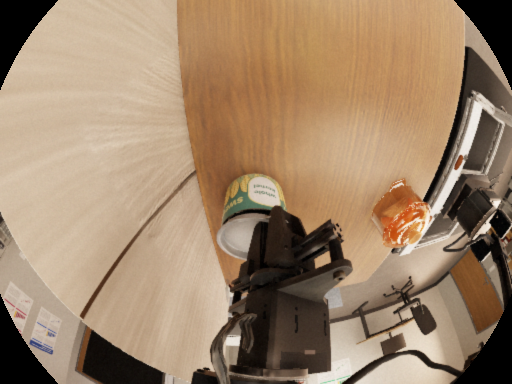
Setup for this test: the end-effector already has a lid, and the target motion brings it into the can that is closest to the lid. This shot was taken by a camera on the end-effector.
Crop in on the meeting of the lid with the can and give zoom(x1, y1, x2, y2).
zoom(190, 180, 310, 300)
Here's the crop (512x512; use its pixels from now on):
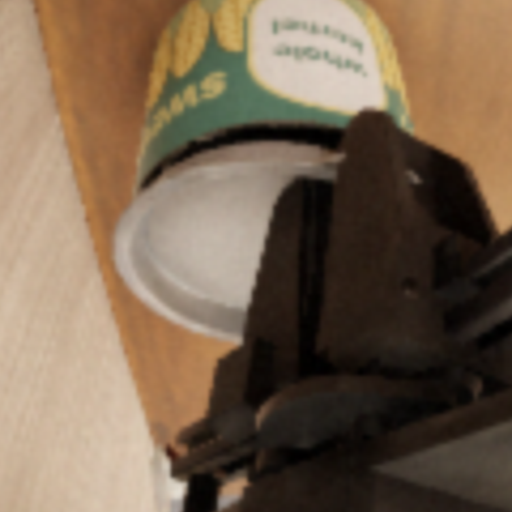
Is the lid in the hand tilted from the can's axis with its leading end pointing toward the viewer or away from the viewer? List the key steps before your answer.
If it were straight, the lid would be seen about 50° from end-on
It's seen about 54° from end-on
Its tail end leans 54 - 50 = 4° away from the viewer, so its leading end points toward the viewer
Answer: Toward
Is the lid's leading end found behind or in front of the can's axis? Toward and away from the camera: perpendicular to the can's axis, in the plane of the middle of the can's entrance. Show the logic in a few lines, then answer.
Leading end at (279,237), can at (280,230)
Gap along the axis ≈ 5.6 mm
Pushed straight in, it lands at (278,217)
Its miss has a component of 14.0 px toward the viewer
Scale that way ≈ 3.05 px/mm
Offset = 14.0 / 3.05 = 4.6 mm
Answer: In front
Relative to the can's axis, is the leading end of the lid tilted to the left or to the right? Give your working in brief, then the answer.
Leading end at (279,237)
10 mm back along its center line: (277,277)
If it were straight, that would be at (280,275)
The difference has a component of 3.8 px to the left
At about 5.03 px/mm, that's 3.8 / 5.03 = 0.8 mm
Its tail end leans asin(0.8 / 10) = 5° that way, so its leading end points to the right
Answer: Right
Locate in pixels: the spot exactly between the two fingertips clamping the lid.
(371,173)
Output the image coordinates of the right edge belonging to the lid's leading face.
(422,238)
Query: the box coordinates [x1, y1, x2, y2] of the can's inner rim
[139, 125, 424, 311]
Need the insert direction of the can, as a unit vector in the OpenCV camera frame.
[-0.03, -0.60, 0.80]
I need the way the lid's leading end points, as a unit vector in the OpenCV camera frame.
[0.04, -0.66, 0.75]
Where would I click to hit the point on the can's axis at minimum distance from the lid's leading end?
(281,250)
